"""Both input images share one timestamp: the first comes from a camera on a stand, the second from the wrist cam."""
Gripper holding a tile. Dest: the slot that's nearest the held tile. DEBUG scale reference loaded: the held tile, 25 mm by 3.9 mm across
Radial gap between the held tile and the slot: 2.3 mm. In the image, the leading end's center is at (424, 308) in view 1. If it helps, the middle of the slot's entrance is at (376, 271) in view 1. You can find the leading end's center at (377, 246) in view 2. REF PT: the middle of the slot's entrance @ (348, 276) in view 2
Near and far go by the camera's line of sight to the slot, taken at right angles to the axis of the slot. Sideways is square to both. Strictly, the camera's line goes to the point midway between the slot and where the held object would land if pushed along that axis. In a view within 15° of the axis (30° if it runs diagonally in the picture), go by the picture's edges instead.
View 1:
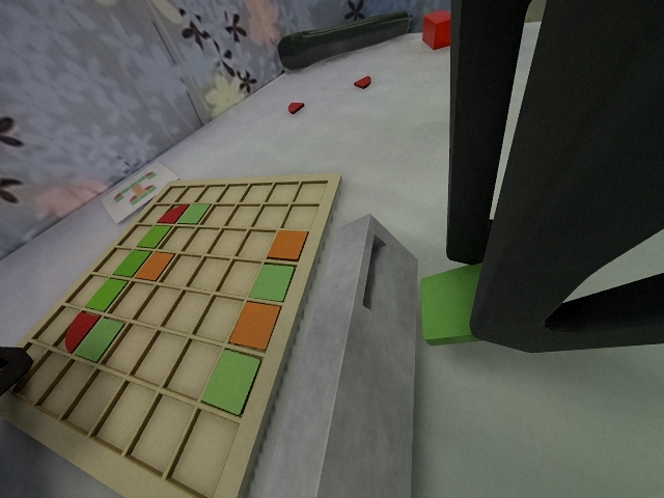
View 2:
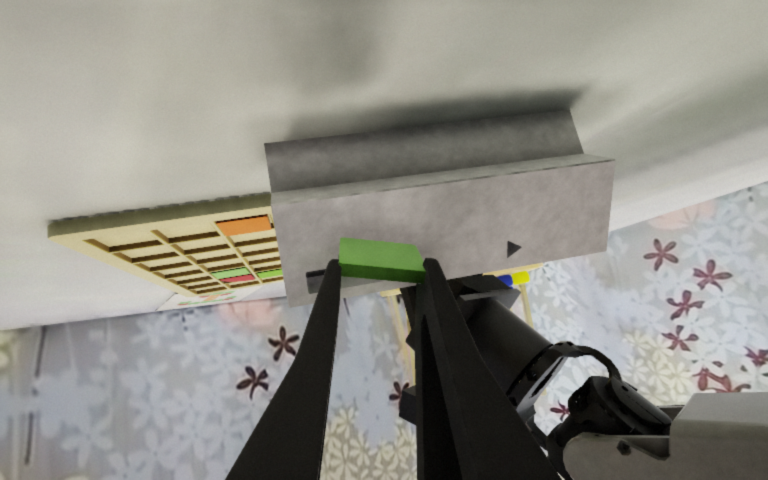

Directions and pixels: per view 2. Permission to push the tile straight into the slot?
No. Swing the tile's tail end 7° right and 5° to the far side, pivoting on its leading end. Roll it 12° counterclockwise, as seen from its tail end. Move the tile 13.7 mm left and 9.8 mm to the far side. Then push it straight in.
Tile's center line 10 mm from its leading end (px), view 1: (455, 302)
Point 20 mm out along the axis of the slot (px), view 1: (429, 259)
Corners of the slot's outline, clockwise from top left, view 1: (374, 233), (386, 244), (378, 314), (362, 305)
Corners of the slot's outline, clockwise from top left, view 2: (305, 272), (387, 258), (388, 280), (308, 294)
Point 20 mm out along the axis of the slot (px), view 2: (358, 300)
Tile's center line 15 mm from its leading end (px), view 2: (380, 261)
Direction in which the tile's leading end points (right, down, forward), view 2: [-0.08, -0.29, 0.95]
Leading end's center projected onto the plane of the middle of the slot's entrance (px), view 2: (370, 236)
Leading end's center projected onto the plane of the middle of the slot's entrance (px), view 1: (395, 310)
